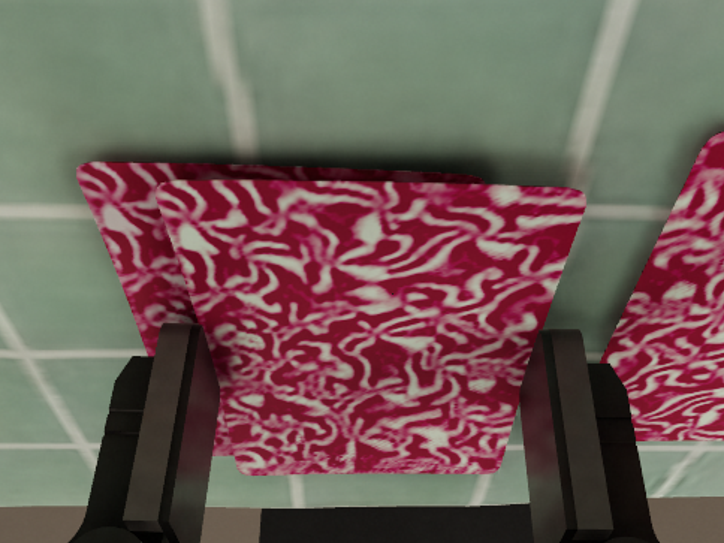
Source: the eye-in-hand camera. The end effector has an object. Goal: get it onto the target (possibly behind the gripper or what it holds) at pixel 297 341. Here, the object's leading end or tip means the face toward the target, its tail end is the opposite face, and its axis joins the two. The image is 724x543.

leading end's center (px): (370, 353)
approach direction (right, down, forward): [0.01, -0.87, 0.49]
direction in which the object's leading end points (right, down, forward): [0.02, -0.87, 0.50]
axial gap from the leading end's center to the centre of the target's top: 4 mm
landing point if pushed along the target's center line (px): (370, 333)
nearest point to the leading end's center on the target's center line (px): (296, 362)
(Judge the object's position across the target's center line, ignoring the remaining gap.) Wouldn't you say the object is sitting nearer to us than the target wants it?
Yes
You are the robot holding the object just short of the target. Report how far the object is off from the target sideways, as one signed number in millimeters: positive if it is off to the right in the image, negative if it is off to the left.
+13 mm
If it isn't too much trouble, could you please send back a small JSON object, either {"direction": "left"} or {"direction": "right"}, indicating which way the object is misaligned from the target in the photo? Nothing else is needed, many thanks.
{"direction": "right"}
